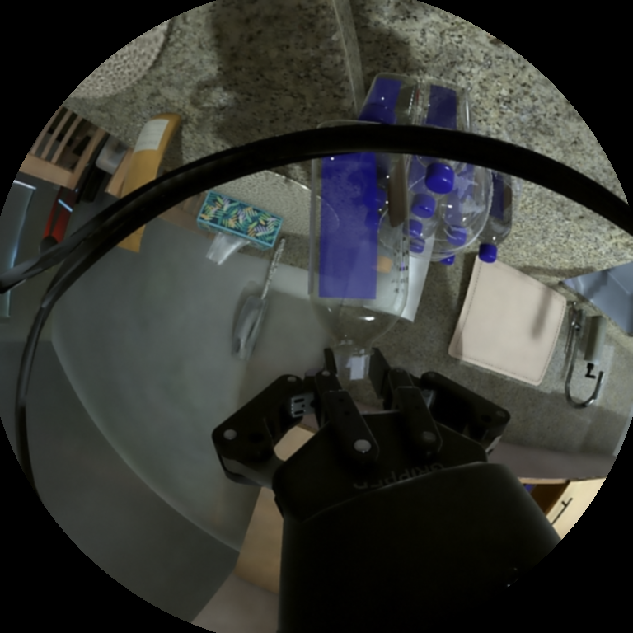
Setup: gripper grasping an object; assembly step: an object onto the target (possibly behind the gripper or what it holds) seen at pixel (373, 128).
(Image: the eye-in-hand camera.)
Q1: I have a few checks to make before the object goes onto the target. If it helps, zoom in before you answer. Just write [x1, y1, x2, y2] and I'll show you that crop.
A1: [250, 90, 440, 280]
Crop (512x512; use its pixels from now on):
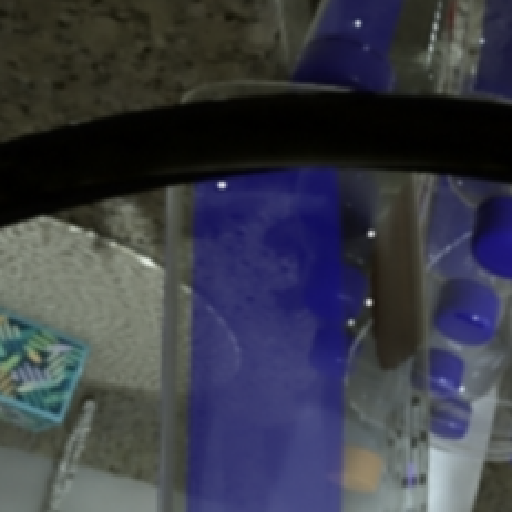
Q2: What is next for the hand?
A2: Swing the object's back end 17 deg left and 6 deg to the near side, pivoting on its leading end. Shift the object 10.6 mm right. Then push it straight on.
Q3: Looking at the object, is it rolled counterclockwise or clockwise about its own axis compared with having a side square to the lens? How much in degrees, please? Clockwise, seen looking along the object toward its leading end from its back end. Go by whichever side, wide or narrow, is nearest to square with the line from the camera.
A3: Clockwise, 7 deg
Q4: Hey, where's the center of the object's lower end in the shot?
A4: (284, 134)
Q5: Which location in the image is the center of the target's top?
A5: (334, 105)
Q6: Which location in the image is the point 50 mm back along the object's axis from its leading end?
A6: (288, 283)
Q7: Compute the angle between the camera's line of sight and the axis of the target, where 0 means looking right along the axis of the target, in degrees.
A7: 43 deg
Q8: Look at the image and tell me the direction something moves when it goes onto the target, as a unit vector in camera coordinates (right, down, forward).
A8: [0.31, -0.95, -0.04]
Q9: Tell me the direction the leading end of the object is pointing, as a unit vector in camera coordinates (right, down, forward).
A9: [0.03, -0.99, -0.15]
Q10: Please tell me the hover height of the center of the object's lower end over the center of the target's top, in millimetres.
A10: 19.6 mm
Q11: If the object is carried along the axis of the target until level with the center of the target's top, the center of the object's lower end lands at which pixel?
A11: (300, 94)
